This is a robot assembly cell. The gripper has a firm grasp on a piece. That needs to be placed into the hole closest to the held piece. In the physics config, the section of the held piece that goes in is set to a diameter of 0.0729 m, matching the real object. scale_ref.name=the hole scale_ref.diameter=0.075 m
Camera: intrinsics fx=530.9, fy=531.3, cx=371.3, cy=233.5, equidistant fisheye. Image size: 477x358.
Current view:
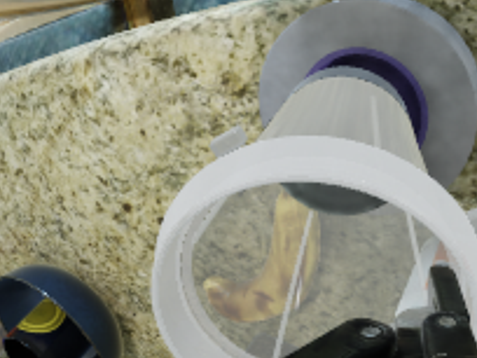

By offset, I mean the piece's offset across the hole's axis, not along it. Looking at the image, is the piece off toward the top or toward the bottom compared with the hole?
It's off toward the top of the image.
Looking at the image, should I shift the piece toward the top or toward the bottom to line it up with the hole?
Shift it toward the bottom of the image.
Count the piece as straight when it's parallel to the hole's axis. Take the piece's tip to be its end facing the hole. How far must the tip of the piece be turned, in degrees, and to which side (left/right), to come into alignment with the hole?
16 degrees, right
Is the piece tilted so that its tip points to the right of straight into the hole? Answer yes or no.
no
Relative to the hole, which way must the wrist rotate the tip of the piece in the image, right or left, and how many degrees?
Right, 16 degrees
